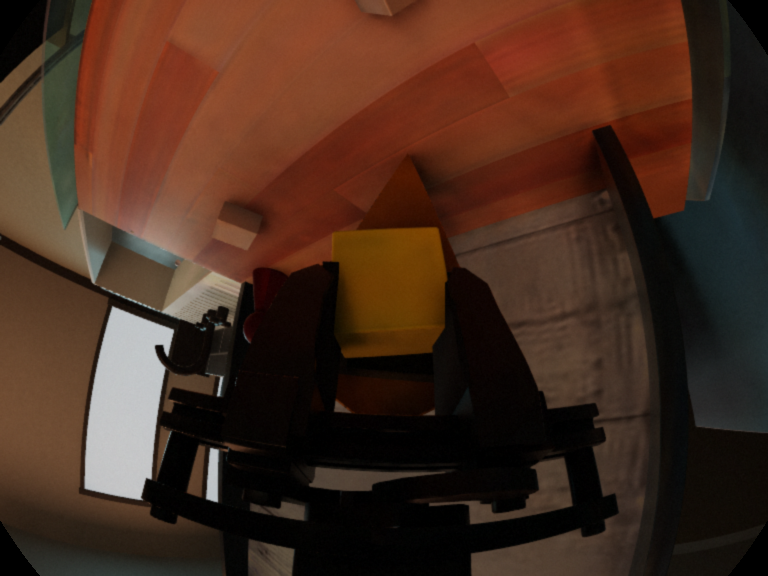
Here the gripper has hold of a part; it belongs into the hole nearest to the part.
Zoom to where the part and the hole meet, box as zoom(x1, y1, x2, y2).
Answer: zoom(310, 220, 500, 410)
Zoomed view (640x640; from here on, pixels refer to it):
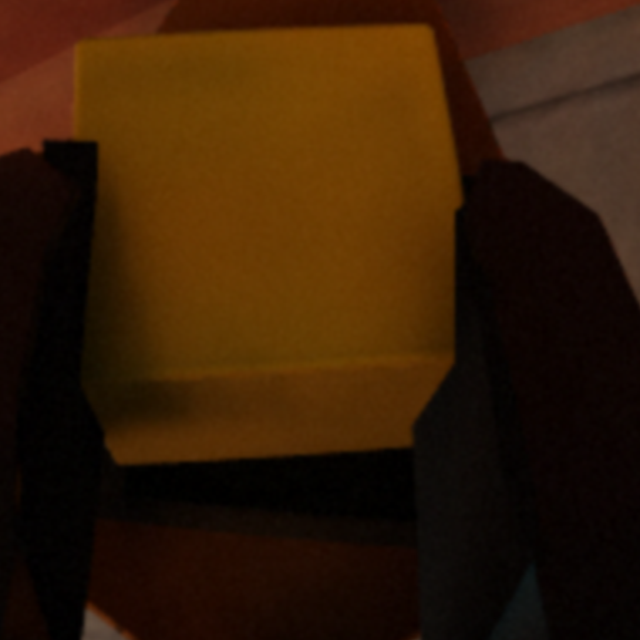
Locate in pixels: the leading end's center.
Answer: [258, 315]
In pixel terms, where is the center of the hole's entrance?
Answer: [277, 347]
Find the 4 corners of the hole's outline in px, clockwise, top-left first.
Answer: [136, 187], [448, 209], [435, 523], [90, 491]
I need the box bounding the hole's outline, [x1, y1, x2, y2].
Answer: [90, 187, 448, 523]
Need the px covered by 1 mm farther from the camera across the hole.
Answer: 9.4
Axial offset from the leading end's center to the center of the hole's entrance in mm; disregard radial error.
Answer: 4 mm
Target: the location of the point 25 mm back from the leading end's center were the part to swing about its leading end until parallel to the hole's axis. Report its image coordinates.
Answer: [244, 211]
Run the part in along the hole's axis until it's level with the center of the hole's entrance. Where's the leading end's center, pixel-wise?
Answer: [259, 327]
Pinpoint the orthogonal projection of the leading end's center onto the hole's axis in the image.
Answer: [276, 336]
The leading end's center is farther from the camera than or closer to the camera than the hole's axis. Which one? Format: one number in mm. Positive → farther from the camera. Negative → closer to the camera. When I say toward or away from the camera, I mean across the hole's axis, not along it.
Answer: 2
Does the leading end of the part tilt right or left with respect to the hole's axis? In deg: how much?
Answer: Left, 4°
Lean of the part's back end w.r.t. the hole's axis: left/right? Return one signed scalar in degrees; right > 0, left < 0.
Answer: 4
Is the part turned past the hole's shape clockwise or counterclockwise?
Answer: counterclockwise
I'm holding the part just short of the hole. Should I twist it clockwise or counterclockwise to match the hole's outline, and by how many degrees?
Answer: Clockwise, 10 degrees.
